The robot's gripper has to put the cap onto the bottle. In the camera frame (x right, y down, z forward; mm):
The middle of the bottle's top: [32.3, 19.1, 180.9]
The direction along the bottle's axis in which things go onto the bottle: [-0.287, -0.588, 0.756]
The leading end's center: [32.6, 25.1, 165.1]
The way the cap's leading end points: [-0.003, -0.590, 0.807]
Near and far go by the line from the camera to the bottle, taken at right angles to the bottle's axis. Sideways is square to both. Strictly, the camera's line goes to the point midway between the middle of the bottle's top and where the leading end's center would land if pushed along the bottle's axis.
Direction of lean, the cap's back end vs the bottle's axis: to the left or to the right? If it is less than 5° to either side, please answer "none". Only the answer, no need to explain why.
Left
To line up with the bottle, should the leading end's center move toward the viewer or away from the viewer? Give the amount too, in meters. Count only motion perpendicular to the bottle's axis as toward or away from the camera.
0.006 m away
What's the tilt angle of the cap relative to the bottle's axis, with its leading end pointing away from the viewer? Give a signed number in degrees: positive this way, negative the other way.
10
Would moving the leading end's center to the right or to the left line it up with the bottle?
Right
